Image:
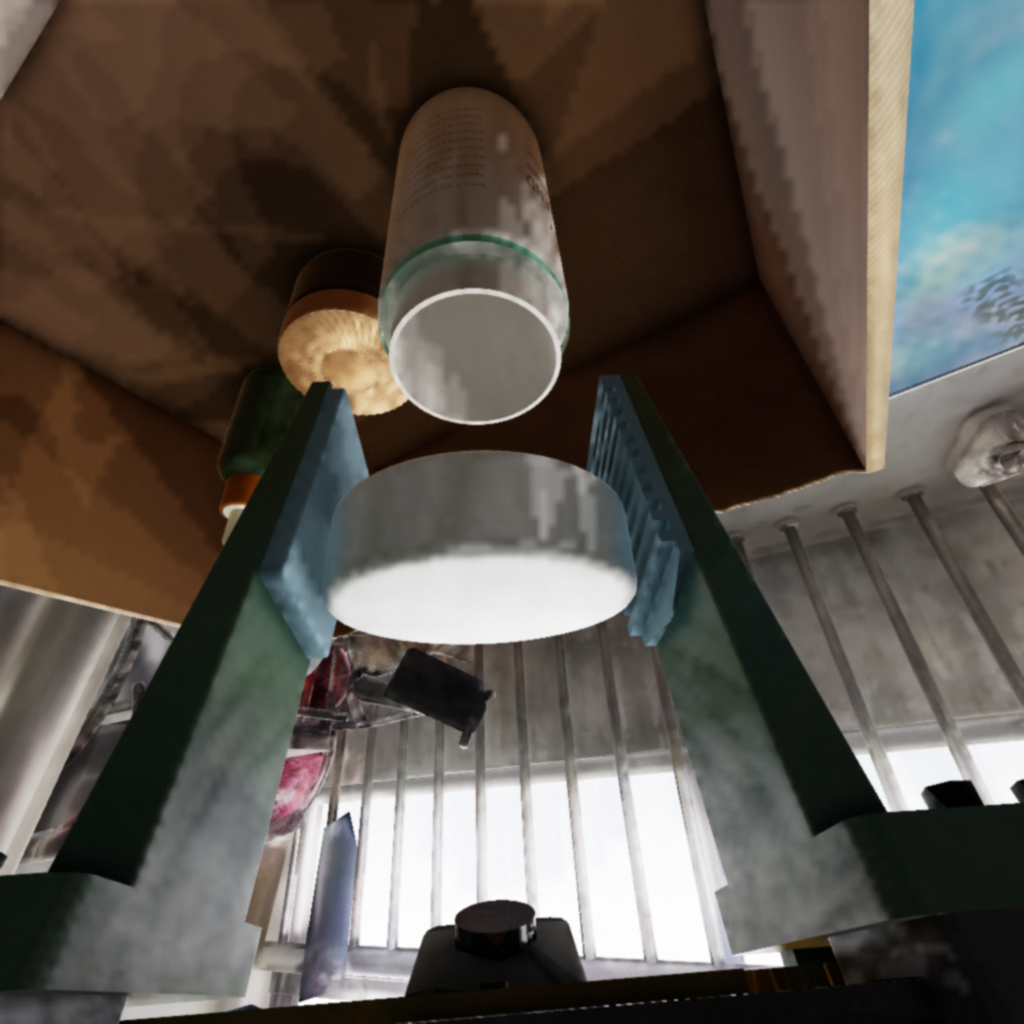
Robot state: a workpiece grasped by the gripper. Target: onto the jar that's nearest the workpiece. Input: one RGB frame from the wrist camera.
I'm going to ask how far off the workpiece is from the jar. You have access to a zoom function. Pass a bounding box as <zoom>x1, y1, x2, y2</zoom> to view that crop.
<zoom>160, 120, 770, 730</zoom>
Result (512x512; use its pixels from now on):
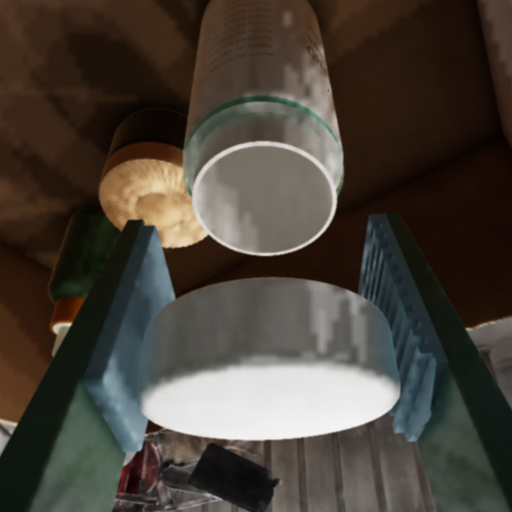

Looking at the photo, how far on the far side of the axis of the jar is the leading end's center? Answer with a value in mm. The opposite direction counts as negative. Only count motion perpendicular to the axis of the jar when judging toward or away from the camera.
-9.0

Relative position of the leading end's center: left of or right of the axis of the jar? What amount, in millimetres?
Right, 0.2 mm

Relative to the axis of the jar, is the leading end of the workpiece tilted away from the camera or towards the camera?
Towards
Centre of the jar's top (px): (265, 206)
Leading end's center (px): (269, 341)
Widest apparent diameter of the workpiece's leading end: 243 px
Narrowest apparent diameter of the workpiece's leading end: 109 px
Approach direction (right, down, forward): [-0.06, -0.85, 0.53]
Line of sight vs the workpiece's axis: 64°
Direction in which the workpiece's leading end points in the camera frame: [-0.05, -0.89, 0.46]

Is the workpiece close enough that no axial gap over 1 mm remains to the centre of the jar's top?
No
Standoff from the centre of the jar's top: 52.0 mm
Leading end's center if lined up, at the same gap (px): (269, 361)
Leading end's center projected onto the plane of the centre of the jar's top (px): (265, 181)
